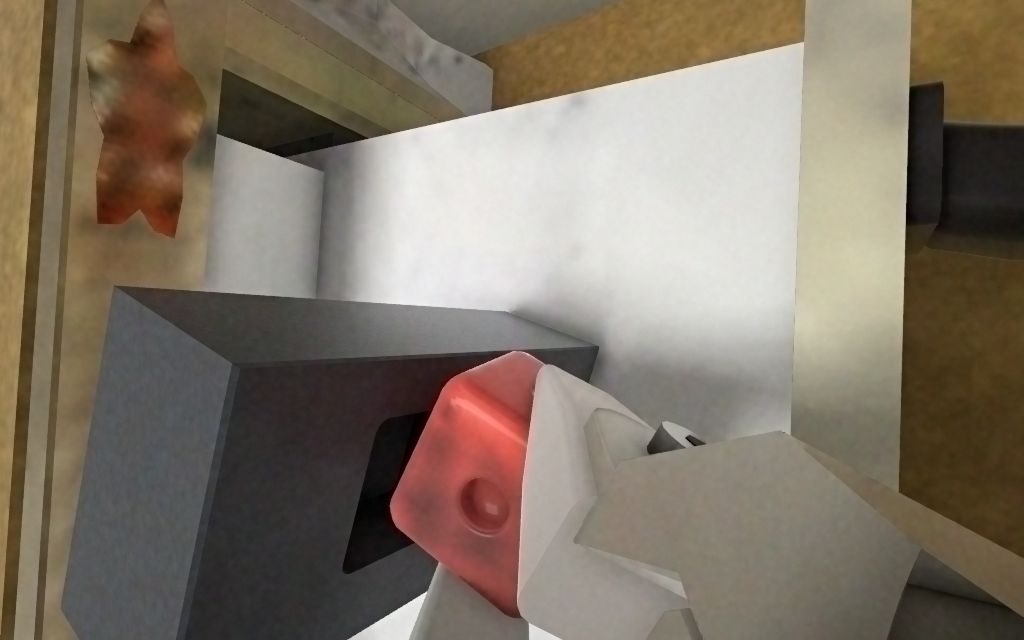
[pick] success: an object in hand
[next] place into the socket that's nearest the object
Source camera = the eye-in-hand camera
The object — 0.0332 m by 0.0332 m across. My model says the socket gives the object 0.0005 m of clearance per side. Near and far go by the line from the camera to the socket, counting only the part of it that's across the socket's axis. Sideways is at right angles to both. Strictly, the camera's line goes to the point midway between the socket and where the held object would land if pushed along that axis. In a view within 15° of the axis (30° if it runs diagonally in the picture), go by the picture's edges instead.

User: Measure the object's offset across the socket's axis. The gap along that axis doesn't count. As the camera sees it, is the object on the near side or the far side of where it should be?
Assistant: the near side
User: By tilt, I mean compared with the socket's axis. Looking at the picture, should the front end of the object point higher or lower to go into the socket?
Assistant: lower
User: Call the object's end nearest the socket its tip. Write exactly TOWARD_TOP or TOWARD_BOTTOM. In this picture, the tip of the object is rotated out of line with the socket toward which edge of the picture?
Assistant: TOWARD_TOP
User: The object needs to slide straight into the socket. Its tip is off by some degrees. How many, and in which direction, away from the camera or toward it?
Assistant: 16 degrees, toward the camera.
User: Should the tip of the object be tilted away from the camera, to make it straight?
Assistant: Yes
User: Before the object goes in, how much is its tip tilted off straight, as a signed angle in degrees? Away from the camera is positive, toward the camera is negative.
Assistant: -16°
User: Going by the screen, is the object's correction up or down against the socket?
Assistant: The correction is down on the screen.
